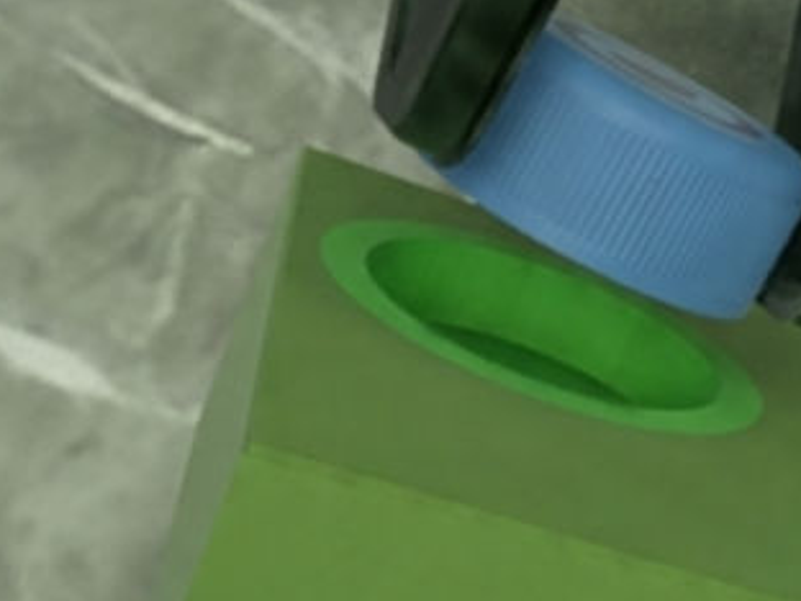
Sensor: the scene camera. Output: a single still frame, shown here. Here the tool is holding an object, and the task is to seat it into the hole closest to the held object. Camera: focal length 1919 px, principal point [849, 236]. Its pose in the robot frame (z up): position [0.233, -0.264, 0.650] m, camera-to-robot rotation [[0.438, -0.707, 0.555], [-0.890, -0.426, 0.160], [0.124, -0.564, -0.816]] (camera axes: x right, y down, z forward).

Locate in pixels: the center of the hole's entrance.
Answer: [547, 320]
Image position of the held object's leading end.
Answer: [579, 220]
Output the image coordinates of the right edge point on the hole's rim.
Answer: [721, 389]
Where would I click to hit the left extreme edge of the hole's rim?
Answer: [369, 250]
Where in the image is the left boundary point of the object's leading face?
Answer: [407, 126]
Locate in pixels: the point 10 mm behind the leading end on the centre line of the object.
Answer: [635, 119]
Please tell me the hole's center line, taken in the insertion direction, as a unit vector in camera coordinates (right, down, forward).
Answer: [-0.40, 0.90, 0.19]
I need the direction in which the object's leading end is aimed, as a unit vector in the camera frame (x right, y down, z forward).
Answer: [-0.50, 0.86, 0.12]
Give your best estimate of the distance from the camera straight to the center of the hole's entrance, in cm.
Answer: 17.7 cm
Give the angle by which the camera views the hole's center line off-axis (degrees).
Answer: 73°
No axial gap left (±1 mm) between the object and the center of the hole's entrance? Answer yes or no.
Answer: No
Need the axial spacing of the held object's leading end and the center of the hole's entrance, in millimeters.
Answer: 11.4 mm
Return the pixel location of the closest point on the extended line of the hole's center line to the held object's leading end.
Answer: [594, 207]
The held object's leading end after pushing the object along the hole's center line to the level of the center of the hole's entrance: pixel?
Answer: [531, 337]
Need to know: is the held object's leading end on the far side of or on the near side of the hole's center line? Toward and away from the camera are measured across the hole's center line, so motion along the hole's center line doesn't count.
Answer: Near side
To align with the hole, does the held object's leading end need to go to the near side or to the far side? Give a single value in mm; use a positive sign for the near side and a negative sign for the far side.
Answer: -6.4
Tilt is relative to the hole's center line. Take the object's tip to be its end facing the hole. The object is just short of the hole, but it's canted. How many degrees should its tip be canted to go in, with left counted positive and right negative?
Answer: -7°
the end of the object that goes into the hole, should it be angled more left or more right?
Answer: right
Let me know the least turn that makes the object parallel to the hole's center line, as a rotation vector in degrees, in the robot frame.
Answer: [-4, -5, 4]
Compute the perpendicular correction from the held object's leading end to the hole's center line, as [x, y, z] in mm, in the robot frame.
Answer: [4.5, 1.1, -4.5]
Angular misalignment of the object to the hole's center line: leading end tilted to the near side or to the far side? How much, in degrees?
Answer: Near side, 3°
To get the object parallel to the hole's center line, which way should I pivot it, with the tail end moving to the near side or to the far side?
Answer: Near side
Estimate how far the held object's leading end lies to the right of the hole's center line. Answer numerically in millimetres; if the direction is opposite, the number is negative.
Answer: -0.8
